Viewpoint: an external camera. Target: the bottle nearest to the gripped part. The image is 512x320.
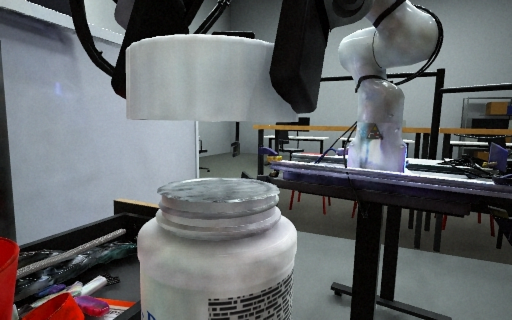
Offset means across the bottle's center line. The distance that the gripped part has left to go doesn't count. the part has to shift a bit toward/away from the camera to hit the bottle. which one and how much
away, 4.9 mm
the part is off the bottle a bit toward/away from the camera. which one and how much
toward, 4.9 mm
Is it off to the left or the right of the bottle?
left
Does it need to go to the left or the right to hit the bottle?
right
